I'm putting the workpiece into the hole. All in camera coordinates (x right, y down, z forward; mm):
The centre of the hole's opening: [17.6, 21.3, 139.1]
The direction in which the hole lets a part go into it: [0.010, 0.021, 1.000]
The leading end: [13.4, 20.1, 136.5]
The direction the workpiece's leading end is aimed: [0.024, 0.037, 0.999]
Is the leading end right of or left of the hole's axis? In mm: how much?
4 mm left
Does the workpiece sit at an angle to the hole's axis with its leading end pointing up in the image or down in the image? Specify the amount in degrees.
1° down
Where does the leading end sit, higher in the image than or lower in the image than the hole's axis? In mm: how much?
1 mm higher
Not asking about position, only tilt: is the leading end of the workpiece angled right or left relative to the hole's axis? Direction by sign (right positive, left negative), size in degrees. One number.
+1
